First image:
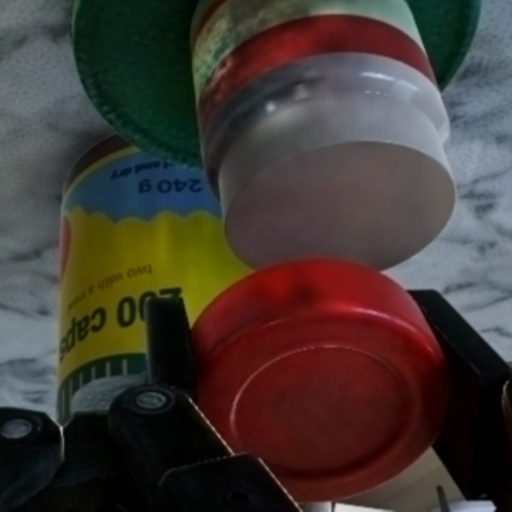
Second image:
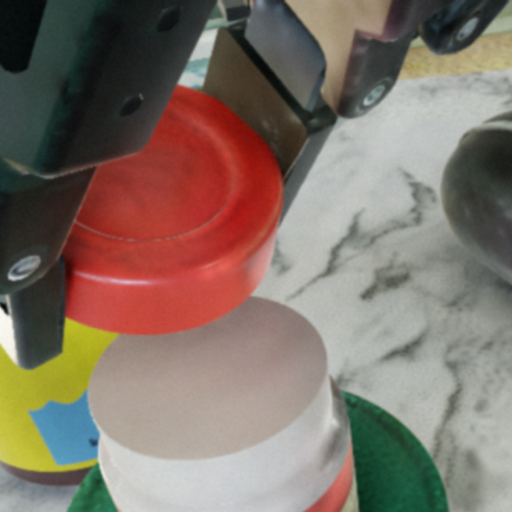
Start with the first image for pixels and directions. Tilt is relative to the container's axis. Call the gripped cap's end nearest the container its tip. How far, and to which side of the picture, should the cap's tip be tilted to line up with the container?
4° to the right
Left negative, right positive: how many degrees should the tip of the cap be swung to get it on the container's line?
4°
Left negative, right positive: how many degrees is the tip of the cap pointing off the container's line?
-4°
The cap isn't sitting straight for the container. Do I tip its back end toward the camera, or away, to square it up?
Away
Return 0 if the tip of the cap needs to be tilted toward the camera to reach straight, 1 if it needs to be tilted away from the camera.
0
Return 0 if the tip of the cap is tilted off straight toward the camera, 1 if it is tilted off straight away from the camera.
1
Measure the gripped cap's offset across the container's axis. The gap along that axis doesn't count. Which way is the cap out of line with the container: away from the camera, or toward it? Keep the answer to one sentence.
It is out of line away from the camera.
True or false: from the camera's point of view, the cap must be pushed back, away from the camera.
False
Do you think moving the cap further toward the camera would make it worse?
No
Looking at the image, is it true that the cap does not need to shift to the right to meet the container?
No
